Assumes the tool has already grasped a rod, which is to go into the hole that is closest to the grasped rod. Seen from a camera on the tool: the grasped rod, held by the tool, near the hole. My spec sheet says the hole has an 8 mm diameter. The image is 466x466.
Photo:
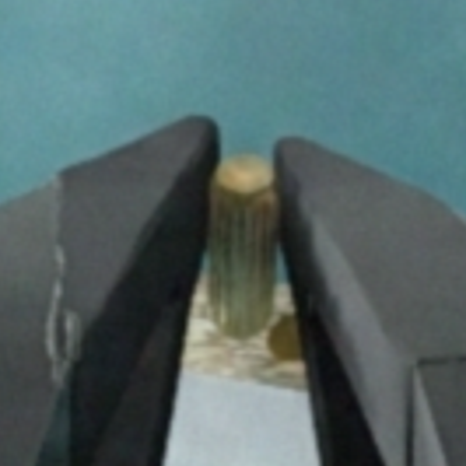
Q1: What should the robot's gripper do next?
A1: Swing the rod's tail end 15° to the left and 6° away from the viewer, pivoting on its lower end. Move the rod 6.0 mm to the right. Then guide it straight in.
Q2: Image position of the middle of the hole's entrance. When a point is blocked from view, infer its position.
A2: (298, 336)
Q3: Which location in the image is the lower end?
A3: (240, 322)
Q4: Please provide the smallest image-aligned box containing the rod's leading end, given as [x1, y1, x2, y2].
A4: [209, 299, 270, 346]
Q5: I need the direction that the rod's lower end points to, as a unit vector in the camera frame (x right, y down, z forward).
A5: [-0.02, 0.76, 0.65]
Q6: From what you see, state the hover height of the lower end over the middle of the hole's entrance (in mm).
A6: 6.3 mm
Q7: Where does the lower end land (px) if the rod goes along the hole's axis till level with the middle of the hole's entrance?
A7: (253, 356)
